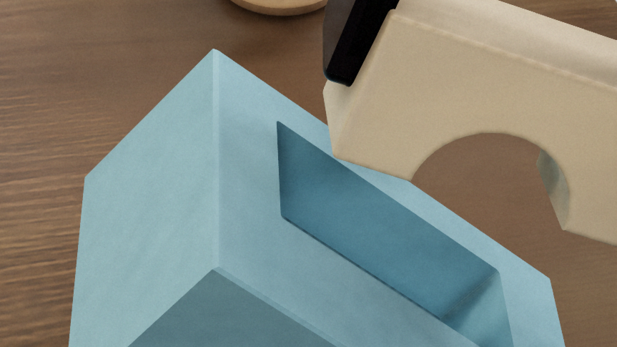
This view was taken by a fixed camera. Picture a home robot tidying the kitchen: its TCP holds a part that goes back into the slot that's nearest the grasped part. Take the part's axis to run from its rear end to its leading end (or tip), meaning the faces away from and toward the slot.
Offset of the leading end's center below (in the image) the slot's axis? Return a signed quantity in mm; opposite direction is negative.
-0.9
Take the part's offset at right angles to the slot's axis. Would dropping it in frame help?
Yes
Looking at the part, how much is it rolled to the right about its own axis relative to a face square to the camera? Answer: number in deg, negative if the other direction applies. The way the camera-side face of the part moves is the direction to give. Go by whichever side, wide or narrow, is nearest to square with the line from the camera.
18.2
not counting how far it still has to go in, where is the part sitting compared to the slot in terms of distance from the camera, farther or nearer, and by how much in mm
nearer, 1.2 mm
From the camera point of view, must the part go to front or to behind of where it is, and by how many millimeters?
To behind, 1.2 mm
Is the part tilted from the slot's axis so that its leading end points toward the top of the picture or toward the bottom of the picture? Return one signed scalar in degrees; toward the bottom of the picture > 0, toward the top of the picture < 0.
22.6
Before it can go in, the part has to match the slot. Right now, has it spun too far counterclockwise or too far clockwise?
clockwise
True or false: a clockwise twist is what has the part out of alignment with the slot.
True
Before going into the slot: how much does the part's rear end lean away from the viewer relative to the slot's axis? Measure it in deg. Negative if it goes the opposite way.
-1.0
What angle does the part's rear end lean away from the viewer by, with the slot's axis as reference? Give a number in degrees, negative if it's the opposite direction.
-1.0
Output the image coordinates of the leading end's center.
[475, 172]
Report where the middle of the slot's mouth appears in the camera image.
[397, 245]
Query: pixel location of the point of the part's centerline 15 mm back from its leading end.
[507, 103]
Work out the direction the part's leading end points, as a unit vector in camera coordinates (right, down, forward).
[-0.34, 0.86, 0.39]
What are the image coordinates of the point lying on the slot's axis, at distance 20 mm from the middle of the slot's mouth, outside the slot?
[469, 184]
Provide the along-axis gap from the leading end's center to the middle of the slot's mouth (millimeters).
23.1
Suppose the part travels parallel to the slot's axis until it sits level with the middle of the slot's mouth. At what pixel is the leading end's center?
[392, 244]
